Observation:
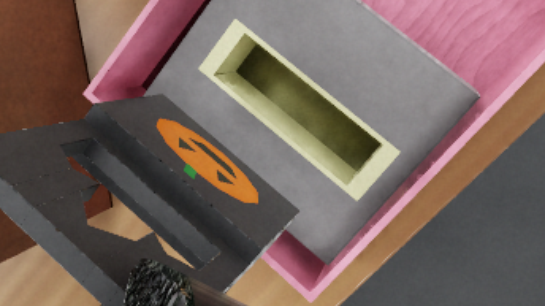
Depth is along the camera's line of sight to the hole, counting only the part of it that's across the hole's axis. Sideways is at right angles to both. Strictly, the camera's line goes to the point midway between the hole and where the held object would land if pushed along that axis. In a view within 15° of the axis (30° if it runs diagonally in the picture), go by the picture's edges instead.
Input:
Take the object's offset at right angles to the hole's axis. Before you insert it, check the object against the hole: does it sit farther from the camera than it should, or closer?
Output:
Farther
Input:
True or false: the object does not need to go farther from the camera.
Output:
True
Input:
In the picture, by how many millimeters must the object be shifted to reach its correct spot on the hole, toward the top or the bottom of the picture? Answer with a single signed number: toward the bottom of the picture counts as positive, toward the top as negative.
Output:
-6.0 mm
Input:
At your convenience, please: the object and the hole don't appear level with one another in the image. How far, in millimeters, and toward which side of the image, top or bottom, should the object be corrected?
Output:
Toward the top, 6.0 mm
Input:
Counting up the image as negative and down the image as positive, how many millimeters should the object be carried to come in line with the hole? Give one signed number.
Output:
-6.0 mm
